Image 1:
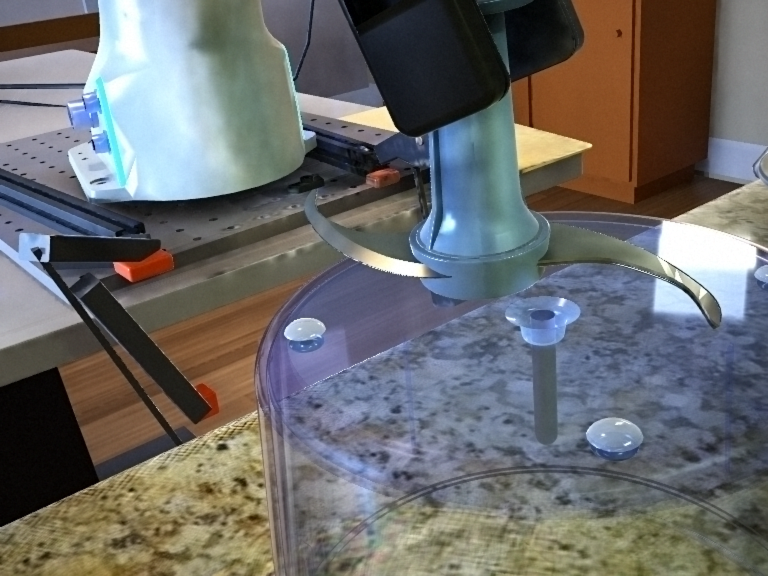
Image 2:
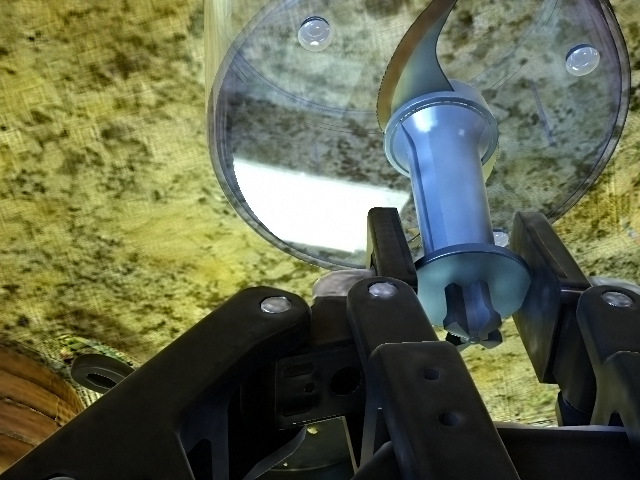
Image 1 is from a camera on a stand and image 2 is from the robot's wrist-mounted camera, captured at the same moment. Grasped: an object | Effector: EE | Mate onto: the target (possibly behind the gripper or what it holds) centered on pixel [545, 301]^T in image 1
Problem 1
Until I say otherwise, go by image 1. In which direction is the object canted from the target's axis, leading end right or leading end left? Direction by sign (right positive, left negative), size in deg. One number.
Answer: 1
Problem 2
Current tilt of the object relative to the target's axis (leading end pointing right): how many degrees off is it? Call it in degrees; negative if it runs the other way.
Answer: 1
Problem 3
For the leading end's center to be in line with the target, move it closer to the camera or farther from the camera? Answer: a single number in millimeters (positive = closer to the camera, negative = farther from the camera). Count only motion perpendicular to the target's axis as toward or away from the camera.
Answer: 9.3
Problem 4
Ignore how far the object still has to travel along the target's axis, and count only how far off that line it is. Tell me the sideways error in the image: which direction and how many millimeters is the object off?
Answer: Left, 12.7 mm
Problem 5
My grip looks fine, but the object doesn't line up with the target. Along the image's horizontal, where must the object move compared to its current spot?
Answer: To the right of it.
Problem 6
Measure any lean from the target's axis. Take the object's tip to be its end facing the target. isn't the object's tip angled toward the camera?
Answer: no
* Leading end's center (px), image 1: [481, 271]
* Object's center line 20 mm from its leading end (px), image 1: [475, 182]
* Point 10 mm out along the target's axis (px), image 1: [544, 255]
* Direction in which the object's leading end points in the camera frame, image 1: [0.11, 0.88, 0.45]
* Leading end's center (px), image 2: [436, 118]
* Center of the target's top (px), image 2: [418, 156]
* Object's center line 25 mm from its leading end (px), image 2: [448, 185]
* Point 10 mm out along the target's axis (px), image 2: [424, 180]
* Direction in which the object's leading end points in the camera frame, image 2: [0.00, -0.75, 0.66]
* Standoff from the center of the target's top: 3.0 mm
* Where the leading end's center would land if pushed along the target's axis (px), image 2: [435, 111]
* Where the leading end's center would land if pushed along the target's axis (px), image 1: [482, 284]
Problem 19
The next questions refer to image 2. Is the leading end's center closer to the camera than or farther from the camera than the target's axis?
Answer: Closer
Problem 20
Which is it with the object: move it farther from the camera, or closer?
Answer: Move it farther from the camera, 14.1 mm.
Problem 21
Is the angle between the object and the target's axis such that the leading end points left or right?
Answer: Right
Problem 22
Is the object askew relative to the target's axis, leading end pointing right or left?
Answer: Right
